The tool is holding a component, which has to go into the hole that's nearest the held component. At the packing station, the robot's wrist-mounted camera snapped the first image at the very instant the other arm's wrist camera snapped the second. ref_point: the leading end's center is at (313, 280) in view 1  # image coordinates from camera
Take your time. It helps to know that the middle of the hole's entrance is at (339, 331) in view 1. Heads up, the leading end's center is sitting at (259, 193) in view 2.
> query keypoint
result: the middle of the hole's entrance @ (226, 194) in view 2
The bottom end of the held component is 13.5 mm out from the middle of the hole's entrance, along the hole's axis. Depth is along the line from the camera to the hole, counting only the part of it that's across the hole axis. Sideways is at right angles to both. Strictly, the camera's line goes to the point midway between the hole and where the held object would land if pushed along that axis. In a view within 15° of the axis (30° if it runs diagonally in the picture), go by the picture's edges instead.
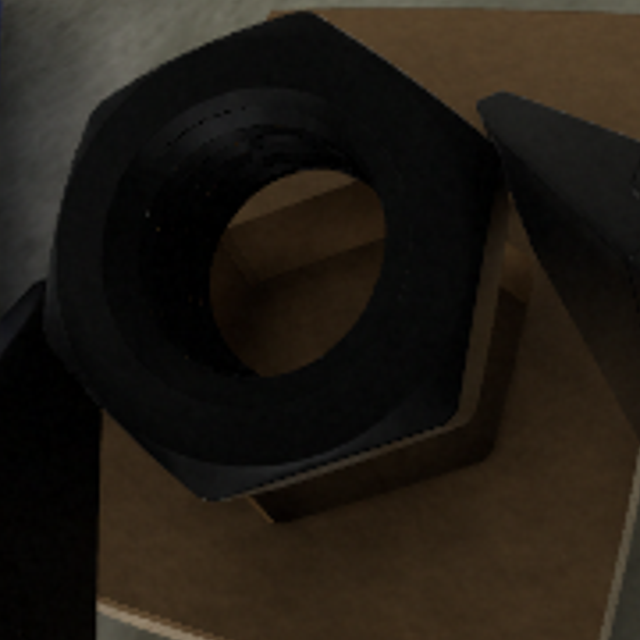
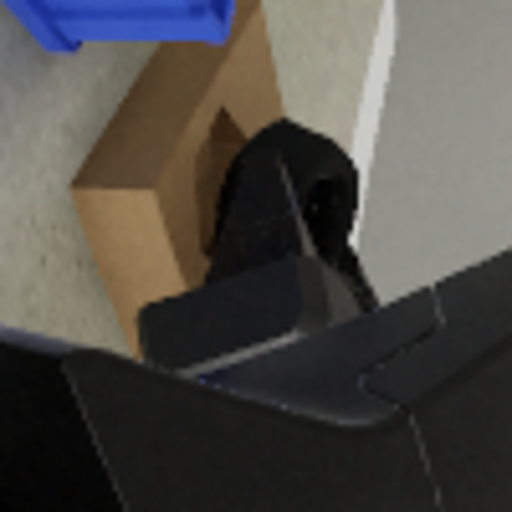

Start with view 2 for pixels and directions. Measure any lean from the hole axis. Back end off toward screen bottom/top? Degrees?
Toward screen bottom, 20°
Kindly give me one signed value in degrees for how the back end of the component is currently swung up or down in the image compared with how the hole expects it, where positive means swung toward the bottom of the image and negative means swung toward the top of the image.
+20°
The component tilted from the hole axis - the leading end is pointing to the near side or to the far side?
far side
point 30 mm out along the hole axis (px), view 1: (276, 221)
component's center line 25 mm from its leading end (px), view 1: (260, 249)
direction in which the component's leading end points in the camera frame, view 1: [0.29, 0.15, 0.95]
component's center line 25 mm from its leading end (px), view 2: (310, 218)
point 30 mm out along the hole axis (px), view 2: (298, 196)
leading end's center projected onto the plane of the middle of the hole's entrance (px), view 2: (227, 192)
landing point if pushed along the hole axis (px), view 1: (339, 325)
